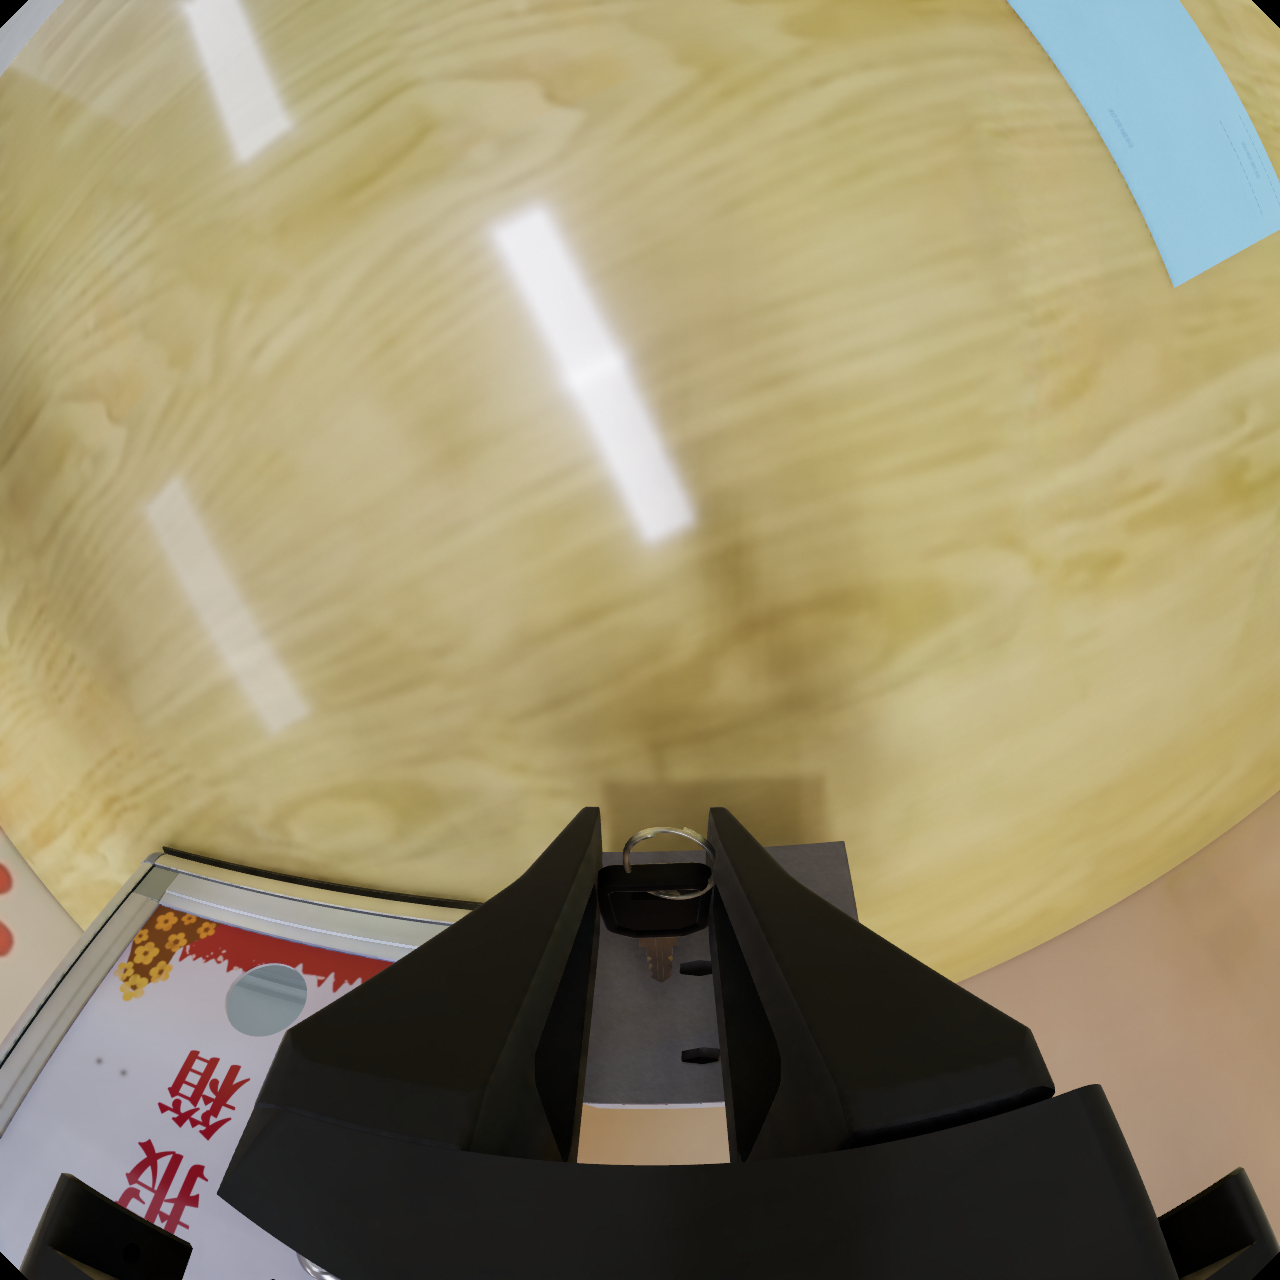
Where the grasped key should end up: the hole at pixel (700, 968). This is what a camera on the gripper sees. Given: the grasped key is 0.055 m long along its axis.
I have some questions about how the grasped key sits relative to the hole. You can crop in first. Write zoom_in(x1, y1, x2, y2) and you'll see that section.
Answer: zoom_in(550, 860, 740, 1050)
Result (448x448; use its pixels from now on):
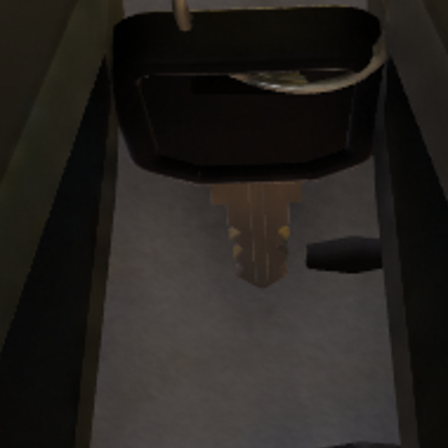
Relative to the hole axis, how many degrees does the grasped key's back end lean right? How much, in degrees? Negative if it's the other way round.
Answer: -1
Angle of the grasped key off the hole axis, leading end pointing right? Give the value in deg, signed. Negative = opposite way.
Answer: 1
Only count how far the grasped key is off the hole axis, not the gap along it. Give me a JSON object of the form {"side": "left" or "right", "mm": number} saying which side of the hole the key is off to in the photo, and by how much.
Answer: {"side": "left", "mm": 9.3}
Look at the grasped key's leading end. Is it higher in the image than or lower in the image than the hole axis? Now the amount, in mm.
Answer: Lower, 4.5 mm
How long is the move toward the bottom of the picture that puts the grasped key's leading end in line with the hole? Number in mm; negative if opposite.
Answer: -4.5
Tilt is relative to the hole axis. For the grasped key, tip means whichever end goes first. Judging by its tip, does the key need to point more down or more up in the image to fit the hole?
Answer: up
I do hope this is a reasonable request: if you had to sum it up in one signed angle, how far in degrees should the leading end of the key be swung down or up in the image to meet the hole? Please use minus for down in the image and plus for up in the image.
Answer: +12°
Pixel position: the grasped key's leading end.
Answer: [262, 283]
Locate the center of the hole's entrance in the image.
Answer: [353, 254]
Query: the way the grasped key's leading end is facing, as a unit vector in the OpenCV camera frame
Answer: [0.06, 0.84, 0.54]
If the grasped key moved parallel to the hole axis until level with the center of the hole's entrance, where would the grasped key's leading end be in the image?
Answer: [264, 298]
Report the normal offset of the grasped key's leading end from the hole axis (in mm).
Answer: 10.3 mm
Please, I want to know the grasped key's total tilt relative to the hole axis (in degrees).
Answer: 12°
